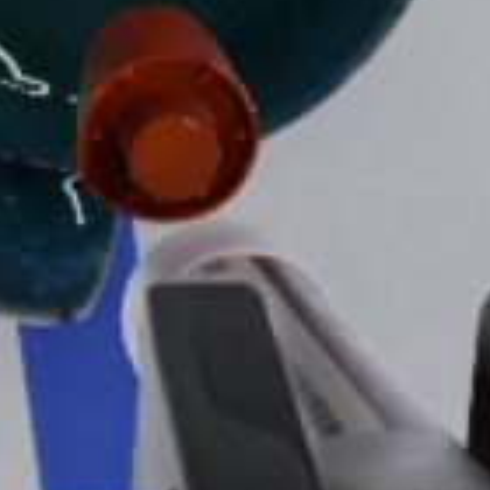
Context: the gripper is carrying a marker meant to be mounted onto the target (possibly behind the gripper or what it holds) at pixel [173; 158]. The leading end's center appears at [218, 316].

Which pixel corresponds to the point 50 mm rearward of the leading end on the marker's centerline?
[304, 447]
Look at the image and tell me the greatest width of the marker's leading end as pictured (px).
196 px
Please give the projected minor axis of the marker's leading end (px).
191 px
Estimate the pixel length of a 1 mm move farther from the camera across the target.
9.5
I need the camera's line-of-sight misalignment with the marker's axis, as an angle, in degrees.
13.0°
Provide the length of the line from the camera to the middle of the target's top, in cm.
26.7 cm
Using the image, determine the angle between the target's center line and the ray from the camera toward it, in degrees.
20.8°
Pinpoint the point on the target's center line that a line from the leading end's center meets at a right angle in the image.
[198, 253]
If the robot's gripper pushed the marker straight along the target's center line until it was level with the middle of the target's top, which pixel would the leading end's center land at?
[192, 216]
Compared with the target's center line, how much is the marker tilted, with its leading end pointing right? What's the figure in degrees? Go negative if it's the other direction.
-4.1
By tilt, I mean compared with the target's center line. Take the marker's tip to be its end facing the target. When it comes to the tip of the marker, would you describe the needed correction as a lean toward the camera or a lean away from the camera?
Toward
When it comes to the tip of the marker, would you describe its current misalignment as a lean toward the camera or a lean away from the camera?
Away
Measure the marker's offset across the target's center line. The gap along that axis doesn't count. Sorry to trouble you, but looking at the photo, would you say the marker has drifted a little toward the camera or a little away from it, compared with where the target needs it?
away
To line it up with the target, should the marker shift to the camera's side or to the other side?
the camera's side
